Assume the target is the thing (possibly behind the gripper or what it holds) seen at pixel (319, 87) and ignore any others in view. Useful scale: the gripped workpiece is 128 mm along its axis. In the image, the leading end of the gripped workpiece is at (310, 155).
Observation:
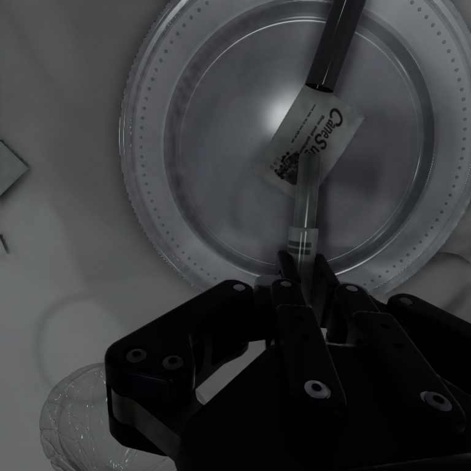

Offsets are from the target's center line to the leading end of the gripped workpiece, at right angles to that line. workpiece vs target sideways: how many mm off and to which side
7 mm, right
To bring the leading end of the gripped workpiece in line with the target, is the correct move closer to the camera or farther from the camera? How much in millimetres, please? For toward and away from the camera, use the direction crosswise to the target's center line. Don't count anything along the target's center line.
Can't tell exactly from this view: probably between 1 mm closer and 10 mm farther. I'd look again from closer, or from another side.
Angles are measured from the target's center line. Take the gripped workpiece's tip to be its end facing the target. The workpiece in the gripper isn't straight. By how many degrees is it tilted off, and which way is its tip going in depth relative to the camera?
10°, tip away from the camera
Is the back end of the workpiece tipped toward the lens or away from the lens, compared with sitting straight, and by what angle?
Toward the lens, 10°
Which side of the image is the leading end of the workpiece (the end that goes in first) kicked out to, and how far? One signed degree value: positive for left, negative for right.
15°
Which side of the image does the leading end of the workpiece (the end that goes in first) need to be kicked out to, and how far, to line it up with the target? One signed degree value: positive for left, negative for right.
-15°
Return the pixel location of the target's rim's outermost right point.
(333, 92)
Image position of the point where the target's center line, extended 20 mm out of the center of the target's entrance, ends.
(304, 129)
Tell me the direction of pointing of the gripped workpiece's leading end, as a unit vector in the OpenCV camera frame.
[0.07, -0.99, -0.09]
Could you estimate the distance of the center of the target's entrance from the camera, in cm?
17.5 cm
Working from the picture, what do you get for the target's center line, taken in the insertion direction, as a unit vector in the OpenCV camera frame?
[0.29, -0.91, -0.30]
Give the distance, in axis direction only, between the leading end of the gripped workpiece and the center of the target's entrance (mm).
31 mm
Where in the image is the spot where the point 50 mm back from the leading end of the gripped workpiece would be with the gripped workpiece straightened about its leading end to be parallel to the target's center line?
(277, 245)
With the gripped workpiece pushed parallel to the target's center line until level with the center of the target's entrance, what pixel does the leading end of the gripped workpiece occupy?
(334, 90)
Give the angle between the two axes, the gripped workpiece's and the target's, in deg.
18°
